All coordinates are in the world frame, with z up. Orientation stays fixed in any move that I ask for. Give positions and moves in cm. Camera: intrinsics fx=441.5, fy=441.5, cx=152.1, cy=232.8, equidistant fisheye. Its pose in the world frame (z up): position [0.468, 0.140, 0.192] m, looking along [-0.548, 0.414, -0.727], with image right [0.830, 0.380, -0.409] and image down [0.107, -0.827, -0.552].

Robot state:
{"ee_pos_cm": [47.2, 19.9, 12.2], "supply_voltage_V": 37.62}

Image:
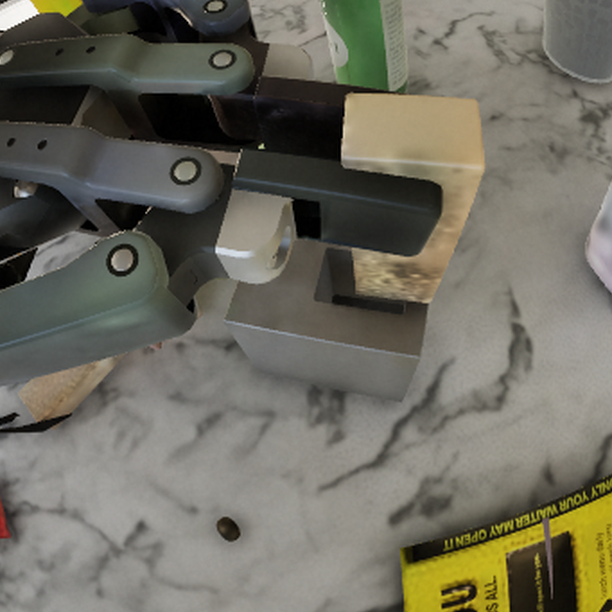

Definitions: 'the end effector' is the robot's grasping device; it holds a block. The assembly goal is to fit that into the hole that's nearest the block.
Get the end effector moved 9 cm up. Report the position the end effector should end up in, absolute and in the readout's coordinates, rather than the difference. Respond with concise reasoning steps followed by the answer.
Now at [47.2, 19.9, 12.2]
Move by [0.0, 0.0, 9.0]
x: 47.2 + 0.0 = 47.2
y: 19.9 + 0.0 = 19.9
z: 12.2 + 9.0 = 21.2
Answer: [47.2, 19.9, 21.2]
